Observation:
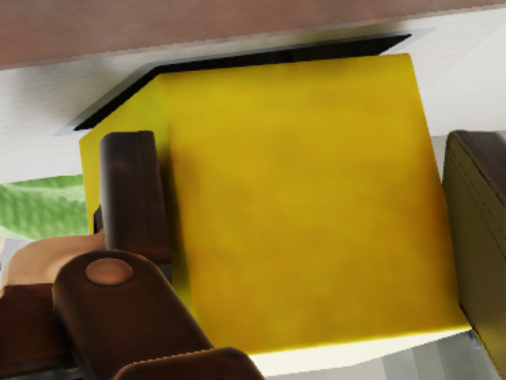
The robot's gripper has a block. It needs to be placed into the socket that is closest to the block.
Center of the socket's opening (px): (234, 84)
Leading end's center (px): (236, 97)
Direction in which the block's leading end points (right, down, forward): [-0.13, -0.92, 0.38]
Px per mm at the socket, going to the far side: 1.7
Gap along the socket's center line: 2.6 mm
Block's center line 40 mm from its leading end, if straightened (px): (293, 357)
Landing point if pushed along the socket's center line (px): (233, 82)
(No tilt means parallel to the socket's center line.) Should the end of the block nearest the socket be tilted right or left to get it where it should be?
left
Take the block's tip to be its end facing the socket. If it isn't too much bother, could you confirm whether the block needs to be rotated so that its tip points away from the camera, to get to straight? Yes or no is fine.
No
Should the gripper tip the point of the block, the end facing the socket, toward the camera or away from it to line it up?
Toward the camera
